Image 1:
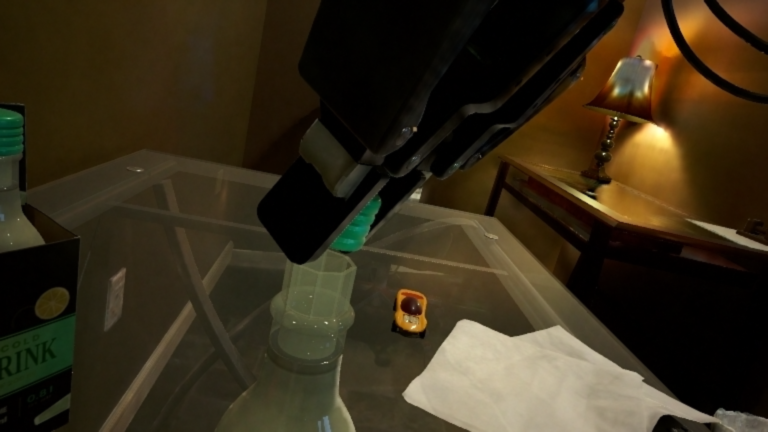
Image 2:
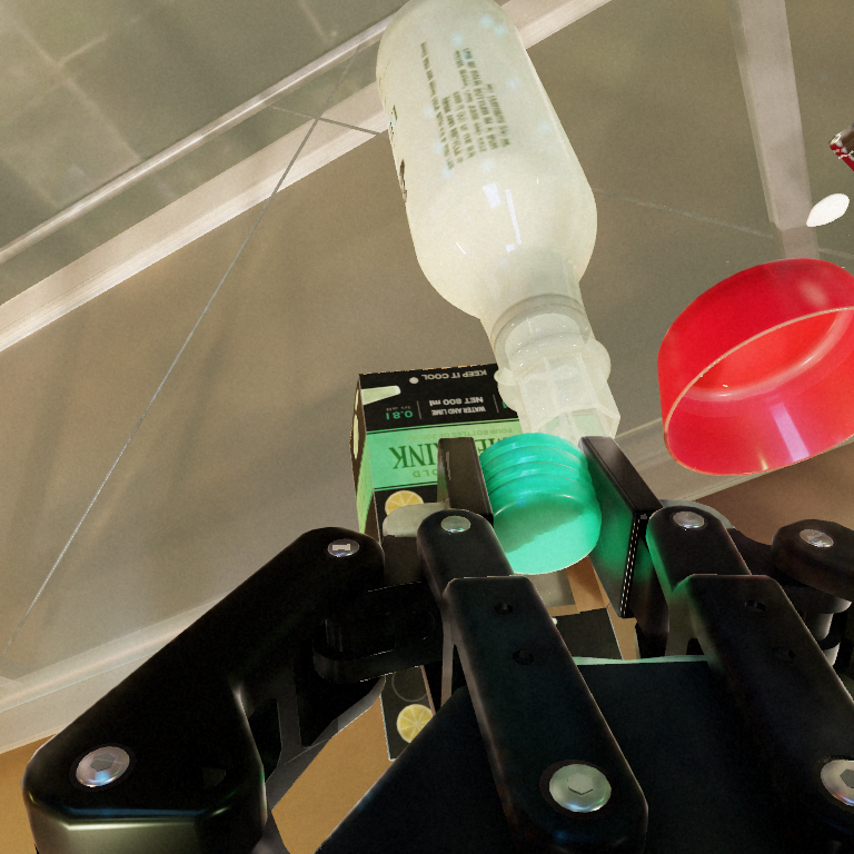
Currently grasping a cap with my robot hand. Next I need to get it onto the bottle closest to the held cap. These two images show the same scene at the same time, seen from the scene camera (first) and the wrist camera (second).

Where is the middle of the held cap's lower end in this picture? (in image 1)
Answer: (323, 232)

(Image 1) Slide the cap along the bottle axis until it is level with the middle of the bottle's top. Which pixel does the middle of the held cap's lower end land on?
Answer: (321, 245)

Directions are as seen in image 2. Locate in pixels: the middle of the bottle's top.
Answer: (573, 434)

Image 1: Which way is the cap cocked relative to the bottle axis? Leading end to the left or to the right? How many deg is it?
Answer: left, 12 degrees

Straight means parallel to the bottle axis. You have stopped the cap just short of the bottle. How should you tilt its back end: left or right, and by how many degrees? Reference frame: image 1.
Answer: Left, 12°

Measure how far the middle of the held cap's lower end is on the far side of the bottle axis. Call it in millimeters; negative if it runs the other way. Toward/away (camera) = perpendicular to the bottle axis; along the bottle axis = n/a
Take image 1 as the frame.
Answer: 12.1

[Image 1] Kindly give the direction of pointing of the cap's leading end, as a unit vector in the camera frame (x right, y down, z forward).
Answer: [-0.41, 0.89, 0.21]

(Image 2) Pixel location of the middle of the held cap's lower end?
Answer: (527, 474)

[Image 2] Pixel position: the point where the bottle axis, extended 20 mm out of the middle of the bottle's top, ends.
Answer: (600, 514)

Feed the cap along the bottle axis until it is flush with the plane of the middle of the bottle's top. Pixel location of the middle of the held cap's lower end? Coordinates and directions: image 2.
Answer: (523, 458)

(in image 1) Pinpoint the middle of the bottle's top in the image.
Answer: (322, 260)

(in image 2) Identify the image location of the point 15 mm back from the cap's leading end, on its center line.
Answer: (537, 528)

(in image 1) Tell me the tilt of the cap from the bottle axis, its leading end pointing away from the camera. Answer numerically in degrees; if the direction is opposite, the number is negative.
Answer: -1

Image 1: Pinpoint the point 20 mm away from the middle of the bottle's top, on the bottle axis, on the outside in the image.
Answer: (335, 195)
